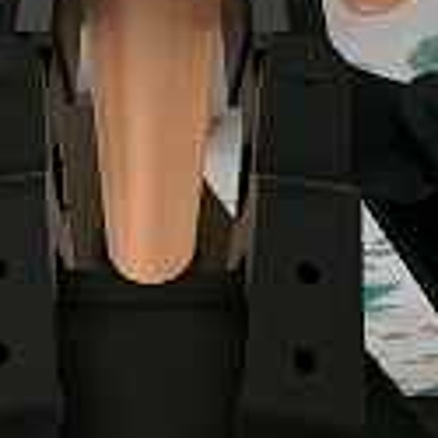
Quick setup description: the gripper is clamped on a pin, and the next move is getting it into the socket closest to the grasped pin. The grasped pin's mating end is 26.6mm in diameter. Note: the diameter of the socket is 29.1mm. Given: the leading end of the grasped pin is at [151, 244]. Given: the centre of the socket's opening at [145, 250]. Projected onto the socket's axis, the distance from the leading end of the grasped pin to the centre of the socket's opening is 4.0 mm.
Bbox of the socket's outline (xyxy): [98, 207, 192, 296]
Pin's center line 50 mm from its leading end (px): [150, 138]
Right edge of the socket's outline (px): [192, 245]
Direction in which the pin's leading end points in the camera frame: [0.02, 0.67, 0.74]
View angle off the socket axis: 23 deg
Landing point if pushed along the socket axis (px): [151, 249]
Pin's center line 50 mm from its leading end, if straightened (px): [143, 161]
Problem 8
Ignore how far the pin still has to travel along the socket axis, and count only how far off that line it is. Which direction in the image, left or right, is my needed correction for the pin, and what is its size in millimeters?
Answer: Left, 1.8 mm
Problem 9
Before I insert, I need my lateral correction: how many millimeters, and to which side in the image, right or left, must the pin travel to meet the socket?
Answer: 1.8 mm, left
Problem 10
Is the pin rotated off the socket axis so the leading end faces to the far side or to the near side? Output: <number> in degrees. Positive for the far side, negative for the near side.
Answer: -7
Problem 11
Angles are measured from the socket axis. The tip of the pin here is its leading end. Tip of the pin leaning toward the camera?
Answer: Yes
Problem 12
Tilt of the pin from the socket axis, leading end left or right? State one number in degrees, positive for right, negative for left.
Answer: -3
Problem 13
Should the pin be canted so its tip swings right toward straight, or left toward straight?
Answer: Right
